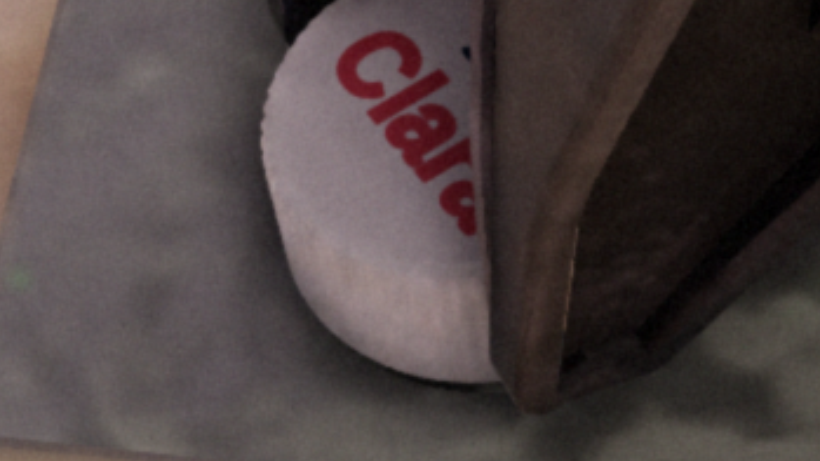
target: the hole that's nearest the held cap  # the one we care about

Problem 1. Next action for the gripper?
Tilt the held cap's upper end 5.6° right and 2.0° to the far side, pivoting on its bottom. Then push it straight in.
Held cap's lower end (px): (485, 207)
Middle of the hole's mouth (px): (490, 220)
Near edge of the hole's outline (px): (496, 393)
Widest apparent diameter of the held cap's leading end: 409 px
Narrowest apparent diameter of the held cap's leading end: 333 px
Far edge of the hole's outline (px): (485, 59)
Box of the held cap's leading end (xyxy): [284, 45, 689, 381]
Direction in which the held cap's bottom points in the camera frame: [0.19, 0.60, 0.77]
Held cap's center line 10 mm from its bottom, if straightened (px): (482, 125)
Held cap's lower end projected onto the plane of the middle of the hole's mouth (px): (485, 221)
